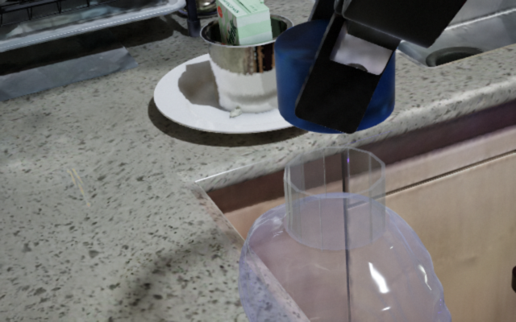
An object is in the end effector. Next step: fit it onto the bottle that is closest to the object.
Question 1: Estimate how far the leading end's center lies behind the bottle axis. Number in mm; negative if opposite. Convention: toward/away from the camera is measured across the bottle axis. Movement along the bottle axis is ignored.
19.8

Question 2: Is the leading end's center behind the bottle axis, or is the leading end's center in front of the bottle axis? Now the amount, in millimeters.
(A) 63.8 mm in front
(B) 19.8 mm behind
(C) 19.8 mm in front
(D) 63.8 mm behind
B

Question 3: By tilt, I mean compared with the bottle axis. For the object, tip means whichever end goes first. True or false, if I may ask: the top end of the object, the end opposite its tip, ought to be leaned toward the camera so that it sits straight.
False
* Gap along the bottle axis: 14.9 mm
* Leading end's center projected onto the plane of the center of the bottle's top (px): (337, 143)
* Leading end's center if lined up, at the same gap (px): (332, 133)
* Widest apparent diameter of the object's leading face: 116 px
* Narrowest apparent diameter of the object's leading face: 54 px
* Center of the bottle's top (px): (334, 171)
